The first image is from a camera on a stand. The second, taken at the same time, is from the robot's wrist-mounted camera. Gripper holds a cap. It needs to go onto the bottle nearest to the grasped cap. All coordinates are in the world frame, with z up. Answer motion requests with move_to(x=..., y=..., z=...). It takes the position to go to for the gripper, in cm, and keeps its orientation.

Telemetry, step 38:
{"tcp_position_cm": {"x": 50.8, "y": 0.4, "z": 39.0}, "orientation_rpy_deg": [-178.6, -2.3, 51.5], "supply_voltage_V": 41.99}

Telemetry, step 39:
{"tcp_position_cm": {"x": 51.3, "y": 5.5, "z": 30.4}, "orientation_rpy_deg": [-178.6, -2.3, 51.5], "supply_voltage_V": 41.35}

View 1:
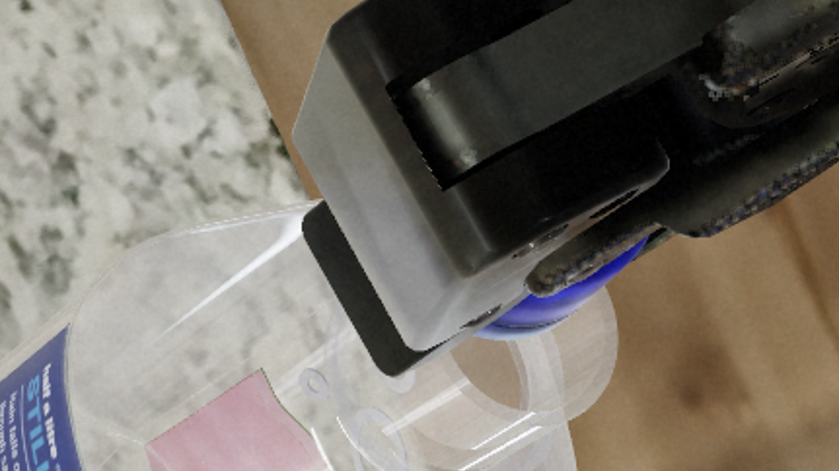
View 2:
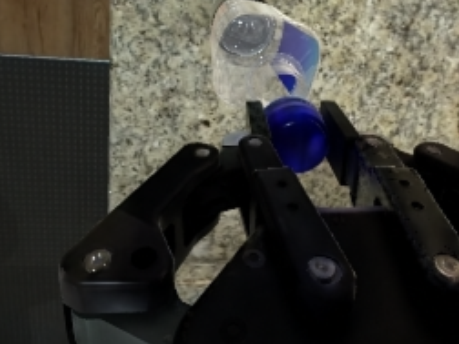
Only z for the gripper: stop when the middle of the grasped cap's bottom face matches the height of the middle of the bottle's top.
move_to(x=51.3, y=5.5, z=29.8)
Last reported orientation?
[-178.6, -2.3, 51.5]
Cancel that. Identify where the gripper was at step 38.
{"x": 50.8, "y": 0.4, "z": 39.0}
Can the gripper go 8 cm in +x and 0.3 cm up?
move_to(x=59.3, y=5.5, z=30.7)
